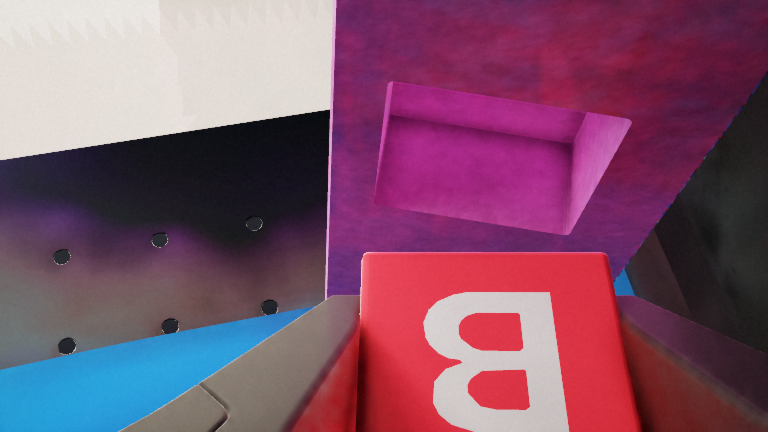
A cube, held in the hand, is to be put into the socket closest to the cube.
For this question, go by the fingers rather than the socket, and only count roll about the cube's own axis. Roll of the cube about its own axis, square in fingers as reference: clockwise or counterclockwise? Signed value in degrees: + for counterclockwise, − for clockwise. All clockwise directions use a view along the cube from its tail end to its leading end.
0

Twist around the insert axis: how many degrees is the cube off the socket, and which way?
6°, counterclockwise

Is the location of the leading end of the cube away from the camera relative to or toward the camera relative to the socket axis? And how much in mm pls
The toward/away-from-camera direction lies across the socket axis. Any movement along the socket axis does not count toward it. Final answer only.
away, 4.5 mm

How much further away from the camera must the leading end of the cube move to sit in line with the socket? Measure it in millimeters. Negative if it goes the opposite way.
-4.5

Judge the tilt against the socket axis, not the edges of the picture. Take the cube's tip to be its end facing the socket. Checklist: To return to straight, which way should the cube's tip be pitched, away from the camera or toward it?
The tip should be pitched 10° toward the camera.

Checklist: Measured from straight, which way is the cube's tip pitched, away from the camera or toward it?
The tip is pitched 10° away from the camera.

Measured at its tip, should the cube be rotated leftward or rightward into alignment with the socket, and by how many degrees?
Rightward, 8°

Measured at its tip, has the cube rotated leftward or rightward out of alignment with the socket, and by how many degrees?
Leftward, 8°

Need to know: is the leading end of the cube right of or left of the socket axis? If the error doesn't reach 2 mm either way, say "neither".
neither

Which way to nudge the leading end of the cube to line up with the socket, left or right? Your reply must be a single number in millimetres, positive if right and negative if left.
-0.4

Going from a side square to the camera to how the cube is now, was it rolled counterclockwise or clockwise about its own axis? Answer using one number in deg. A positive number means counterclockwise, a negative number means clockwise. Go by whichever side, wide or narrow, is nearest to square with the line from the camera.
-6

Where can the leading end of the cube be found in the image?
(476, 317)

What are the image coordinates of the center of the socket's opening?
(488, 166)

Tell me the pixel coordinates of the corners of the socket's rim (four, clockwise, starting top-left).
(388, 79), (634, 119), (568, 236), (373, 204)

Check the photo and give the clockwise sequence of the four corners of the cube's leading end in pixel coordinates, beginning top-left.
(361, 248), (608, 249), (570, 374), (368, 373)

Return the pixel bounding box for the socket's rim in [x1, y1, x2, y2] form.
[373, 79, 634, 236]

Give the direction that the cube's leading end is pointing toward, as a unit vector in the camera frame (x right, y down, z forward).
[0.01, -0.76, 0.65]

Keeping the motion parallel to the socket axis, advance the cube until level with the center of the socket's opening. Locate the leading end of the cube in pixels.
(489, 183)

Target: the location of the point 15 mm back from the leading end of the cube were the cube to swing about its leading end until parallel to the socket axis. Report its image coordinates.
(465, 427)

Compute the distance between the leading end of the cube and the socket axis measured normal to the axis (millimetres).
4.5 mm
